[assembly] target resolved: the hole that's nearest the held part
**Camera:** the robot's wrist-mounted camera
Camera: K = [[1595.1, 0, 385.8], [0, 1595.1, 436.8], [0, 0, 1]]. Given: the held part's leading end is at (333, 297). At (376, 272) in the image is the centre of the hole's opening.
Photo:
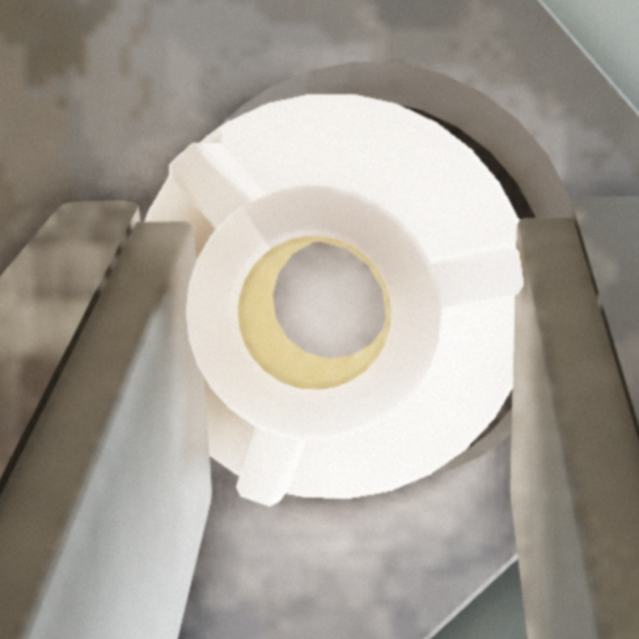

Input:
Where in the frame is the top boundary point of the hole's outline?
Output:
(376, 61)
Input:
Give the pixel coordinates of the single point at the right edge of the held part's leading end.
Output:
(531, 300)
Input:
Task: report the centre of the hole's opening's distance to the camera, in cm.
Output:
10.5 cm
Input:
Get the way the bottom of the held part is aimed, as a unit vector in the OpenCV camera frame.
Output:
[0.02, -0.13, 0.99]
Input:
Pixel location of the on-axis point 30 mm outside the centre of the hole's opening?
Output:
(434, 197)
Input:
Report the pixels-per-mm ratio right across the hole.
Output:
15.2
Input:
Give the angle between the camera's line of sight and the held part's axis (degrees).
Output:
4°
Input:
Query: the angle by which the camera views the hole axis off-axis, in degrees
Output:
8°
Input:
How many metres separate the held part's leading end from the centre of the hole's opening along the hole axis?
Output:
Unclear from nearly end-on: roughly 0.0050 to 0.0160 m. A side view would help.
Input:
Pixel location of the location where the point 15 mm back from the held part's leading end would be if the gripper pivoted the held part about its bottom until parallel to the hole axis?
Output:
(352, 267)
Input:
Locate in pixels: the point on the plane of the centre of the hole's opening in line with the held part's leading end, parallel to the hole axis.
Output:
(325, 310)
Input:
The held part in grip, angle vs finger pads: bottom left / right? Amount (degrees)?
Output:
0°
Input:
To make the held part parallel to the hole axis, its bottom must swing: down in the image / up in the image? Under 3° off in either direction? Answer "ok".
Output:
Down
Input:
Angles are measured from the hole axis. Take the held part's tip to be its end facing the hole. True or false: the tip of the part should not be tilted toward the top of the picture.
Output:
True
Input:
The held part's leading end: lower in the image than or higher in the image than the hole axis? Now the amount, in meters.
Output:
Lower, 0.0025 m
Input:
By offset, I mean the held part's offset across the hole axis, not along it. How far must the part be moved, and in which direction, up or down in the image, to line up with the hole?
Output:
2.5 mm up
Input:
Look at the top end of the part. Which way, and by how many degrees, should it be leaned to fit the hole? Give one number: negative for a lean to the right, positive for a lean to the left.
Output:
-7°
